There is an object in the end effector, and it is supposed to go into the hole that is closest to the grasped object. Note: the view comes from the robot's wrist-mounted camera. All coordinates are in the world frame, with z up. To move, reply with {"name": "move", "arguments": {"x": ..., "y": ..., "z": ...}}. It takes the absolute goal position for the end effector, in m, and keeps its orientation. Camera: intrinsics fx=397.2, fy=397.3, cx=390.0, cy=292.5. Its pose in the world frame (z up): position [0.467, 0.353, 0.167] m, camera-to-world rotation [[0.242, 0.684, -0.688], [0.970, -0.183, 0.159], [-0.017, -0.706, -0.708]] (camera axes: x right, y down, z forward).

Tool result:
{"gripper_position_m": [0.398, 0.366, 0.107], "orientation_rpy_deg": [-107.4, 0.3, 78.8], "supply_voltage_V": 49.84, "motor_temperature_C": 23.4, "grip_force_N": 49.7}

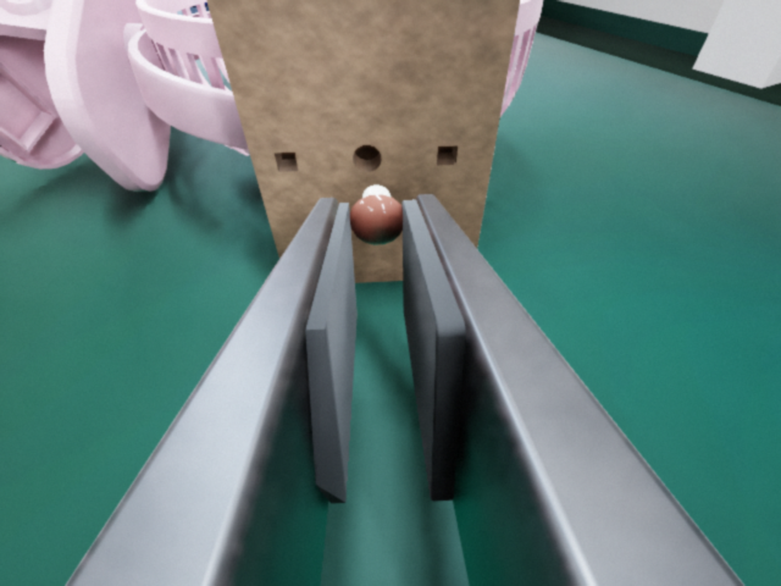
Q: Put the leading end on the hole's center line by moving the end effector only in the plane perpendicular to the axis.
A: {"name": "move", "arguments": {"x": 0.398, "y": 0.364, "z": 0.107}}
